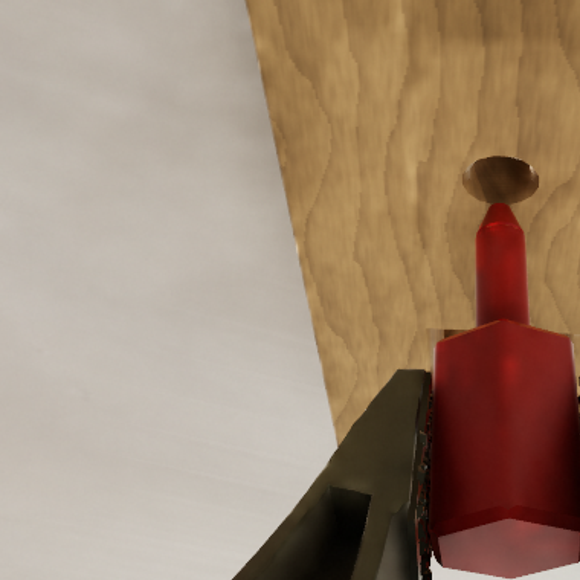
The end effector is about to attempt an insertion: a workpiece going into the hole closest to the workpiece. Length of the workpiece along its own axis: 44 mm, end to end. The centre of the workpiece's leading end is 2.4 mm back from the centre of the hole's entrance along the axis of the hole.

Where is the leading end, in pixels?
(499, 208)

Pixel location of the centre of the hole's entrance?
(500, 181)

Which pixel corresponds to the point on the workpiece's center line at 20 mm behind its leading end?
(503, 339)

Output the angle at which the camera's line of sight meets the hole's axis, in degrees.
52.3

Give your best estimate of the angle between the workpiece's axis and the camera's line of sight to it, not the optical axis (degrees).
54.2

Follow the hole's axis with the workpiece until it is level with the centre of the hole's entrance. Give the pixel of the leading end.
(499, 194)

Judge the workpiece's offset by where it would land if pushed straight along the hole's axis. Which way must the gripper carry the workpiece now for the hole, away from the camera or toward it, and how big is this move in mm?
Toward the camera, 3.1 mm.

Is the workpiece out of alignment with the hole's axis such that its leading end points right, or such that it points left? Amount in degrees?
3.2° left

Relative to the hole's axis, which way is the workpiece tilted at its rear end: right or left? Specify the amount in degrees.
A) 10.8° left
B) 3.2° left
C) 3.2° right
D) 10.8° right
C

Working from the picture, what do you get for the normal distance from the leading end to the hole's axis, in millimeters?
3.1
